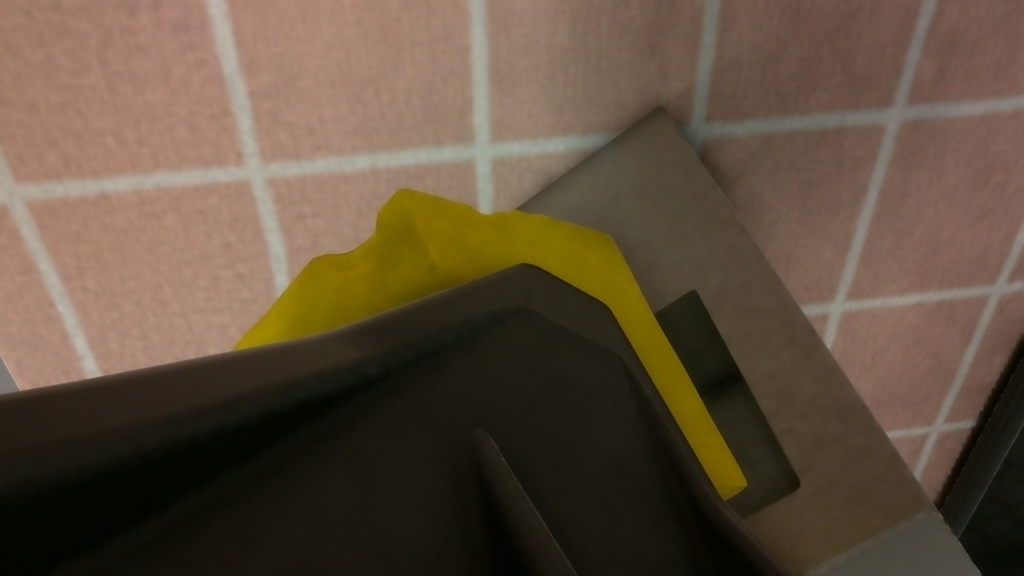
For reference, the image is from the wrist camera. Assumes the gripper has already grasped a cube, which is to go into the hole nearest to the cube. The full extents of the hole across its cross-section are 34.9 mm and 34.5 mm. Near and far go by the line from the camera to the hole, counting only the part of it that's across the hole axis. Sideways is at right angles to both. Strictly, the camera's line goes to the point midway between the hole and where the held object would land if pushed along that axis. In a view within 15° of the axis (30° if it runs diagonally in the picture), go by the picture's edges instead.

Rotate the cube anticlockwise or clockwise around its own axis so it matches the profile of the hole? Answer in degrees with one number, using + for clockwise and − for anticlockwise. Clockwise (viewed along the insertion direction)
-4
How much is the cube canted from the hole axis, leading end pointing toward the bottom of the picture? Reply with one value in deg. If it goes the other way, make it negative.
-23
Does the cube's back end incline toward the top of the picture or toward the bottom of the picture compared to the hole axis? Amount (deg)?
down, 23°
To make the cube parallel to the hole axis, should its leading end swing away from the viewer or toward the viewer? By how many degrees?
toward, 14°
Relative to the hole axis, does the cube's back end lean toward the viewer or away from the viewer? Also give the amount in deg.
toward, 14°
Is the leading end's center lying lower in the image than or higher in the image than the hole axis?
lower
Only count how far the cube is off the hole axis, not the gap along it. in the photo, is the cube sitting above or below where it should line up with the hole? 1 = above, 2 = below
2
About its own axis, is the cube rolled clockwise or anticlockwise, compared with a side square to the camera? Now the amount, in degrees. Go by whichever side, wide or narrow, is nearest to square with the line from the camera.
anticlockwise, 32°
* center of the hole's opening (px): (626,444)
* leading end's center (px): (574,425)
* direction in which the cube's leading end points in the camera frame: [0.67, 0.14, 0.73]
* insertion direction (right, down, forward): [0.58, 0.57, 0.58]
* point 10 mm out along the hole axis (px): (584,406)
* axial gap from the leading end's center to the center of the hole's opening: 10 mm
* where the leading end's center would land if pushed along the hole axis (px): (616,463)
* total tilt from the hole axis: 26°
